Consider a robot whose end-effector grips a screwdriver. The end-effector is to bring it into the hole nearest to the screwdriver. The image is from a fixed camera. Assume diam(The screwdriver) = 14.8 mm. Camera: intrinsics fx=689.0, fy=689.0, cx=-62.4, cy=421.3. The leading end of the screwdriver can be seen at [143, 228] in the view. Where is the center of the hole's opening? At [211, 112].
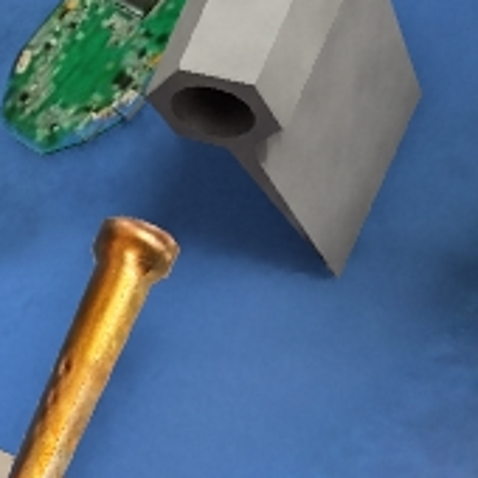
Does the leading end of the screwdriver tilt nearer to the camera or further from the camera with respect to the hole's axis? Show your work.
If it were straight, the screwdriver would be seen about 70° from end-on
It's seen about 77° from end-on
Its rear end leans 77 - 70 = 7° further from the camera, so its leading end points nearer to the camera
Answer: Nearer
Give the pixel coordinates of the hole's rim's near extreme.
[222, 89]
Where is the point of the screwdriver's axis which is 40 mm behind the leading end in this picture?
[55, 428]
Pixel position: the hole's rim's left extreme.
[170, 98]
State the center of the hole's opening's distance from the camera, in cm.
14.6 cm
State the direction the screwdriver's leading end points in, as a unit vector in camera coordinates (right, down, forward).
[0.38, -0.92, -0.13]
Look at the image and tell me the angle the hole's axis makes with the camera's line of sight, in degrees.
61°
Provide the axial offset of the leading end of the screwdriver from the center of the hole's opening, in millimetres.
24.1 mm
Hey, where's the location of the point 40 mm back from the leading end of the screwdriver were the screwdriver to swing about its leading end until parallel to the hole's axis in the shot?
[54, 428]
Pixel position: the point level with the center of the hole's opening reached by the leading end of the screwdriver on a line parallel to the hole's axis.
[197, 107]
